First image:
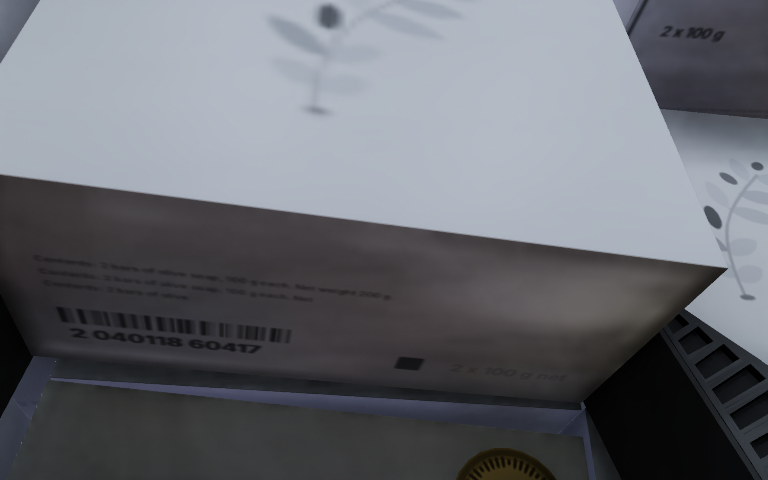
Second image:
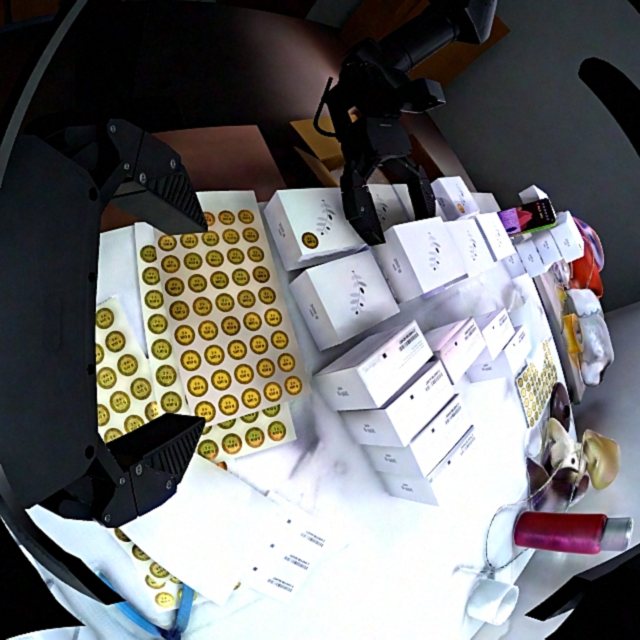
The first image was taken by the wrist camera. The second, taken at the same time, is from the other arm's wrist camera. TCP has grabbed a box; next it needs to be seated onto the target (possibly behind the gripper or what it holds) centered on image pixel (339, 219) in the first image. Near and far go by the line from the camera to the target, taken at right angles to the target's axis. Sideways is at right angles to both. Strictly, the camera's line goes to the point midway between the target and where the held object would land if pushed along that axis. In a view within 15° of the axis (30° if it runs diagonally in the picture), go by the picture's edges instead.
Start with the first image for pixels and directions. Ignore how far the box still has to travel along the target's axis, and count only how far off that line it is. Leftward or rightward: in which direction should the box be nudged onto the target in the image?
Rightward
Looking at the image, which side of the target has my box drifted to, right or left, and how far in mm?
Left, 1.1 mm
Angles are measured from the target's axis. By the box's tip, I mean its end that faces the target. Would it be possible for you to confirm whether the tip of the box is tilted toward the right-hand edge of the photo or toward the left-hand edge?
It is tilted toward the left-hand edge.
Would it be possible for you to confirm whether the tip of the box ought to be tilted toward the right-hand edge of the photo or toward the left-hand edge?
It ought to be tilted toward the right-hand edge.
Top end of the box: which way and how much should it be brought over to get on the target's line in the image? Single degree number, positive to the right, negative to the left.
-3°
